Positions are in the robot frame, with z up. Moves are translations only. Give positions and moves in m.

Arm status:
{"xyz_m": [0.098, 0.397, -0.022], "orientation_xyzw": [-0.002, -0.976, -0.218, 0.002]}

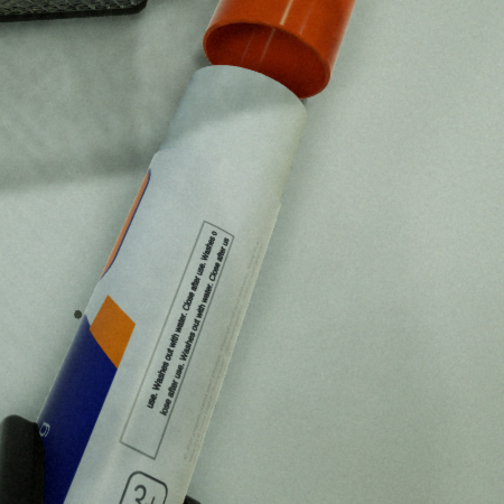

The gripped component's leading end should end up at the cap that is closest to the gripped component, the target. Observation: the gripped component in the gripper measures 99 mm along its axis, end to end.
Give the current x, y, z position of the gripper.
[0.098, 0.397, -0.022]

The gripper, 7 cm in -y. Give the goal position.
[0.098, 0.327, -0.022]
